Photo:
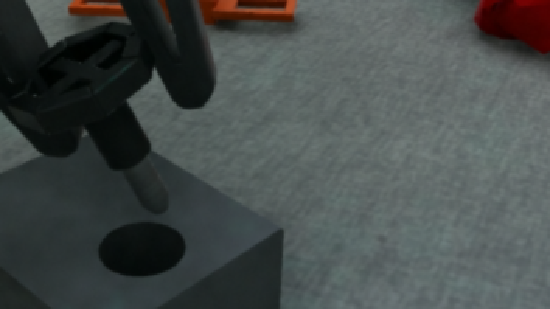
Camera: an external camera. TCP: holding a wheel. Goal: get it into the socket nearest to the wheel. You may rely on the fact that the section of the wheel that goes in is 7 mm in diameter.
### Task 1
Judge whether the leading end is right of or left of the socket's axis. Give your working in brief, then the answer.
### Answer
Leading end at (161, 209), socket at (142, 248)
Gap along the axis ≈ 3.3 mm
Pushed straight in, it lands at (162, 226)
Its miss has a component of 20.3 px right
Scale that way ≈ 6.7 px/mm
Offset = 20.3 / 6.7 = 3.0 mm
=> right
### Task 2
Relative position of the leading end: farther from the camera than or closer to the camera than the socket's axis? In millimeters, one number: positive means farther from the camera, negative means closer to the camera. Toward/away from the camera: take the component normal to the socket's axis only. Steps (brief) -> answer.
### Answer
Leading end at (161, 209), socket at (142, 248)
Gap along the axis ≈ 3.3 mm
Pushed straight in, it lands at (162, 226)
Its miss has a component of 20.3 px farther from the camera
Scale that way ≈ 4.12 px/mm
Offset = 20.3 / 4.12 = 4.9 mm
=> 4.9
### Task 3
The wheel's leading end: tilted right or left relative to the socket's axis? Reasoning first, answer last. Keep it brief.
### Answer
Leading end at (161, 209)
20 mm back along its center line: (102, 108)
If it were straight, that would be at (158, 96)
The difference has a component of 57.1 px left
At about 7.19 px/mm, that's 57.1 / 7.19 = 7.9 mm
Its rear end leans asin(7.9 / 20) = 23° that way, so its leading end points right
=> right
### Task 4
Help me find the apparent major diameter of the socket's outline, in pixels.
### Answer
88
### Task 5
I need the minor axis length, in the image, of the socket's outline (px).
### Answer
54
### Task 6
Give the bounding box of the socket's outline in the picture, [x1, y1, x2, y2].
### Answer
[98, 221, 185, 276]
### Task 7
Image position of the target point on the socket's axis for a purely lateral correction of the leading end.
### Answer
(141, 230)
